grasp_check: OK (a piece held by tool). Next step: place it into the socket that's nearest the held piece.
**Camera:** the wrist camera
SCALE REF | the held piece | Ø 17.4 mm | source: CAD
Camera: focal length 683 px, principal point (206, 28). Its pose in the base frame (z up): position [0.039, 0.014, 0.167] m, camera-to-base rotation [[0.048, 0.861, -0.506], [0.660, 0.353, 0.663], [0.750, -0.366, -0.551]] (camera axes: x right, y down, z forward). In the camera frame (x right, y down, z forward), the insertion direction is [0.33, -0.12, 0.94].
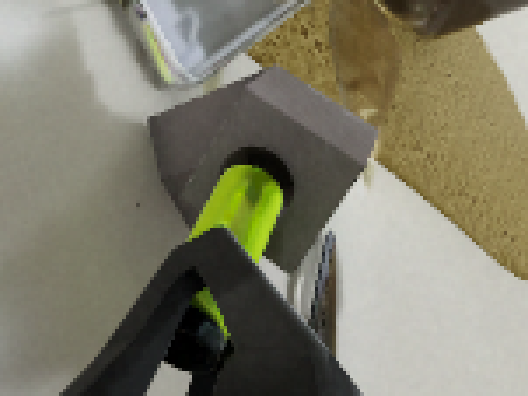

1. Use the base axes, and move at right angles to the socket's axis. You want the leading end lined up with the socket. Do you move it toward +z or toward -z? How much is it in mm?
-z, 2 mm
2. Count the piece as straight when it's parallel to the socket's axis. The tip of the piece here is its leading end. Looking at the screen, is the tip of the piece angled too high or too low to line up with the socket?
Too high
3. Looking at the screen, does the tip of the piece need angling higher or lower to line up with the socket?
Lower
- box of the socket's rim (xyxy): [217, 146, 294, 223]
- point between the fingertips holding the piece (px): (223, 270)
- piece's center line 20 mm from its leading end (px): (225, 245)
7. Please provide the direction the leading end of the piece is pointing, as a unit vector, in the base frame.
[-0.82, 0.57, 0.05]
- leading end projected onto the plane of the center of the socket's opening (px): (260, 178)
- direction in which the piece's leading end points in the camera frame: [0.38, -0.52, 0.76]
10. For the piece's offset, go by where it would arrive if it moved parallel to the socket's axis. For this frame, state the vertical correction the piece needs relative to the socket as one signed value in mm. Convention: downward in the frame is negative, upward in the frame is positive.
-2 mm
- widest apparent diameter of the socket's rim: 81 px
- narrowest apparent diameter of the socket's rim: 72 px
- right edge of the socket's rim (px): (294, 189)
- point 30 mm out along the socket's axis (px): (221, 228)
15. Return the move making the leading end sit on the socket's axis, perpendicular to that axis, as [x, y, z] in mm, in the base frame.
[1.4, 0.4, -2.2]
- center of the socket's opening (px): (255, 185)
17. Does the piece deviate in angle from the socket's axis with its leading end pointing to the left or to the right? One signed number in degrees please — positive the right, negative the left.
+4.8
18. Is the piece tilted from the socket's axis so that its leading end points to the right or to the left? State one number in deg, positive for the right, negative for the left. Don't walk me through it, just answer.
+4.8
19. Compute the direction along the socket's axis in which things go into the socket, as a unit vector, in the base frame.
[-0.56, 0.80, -0.22]
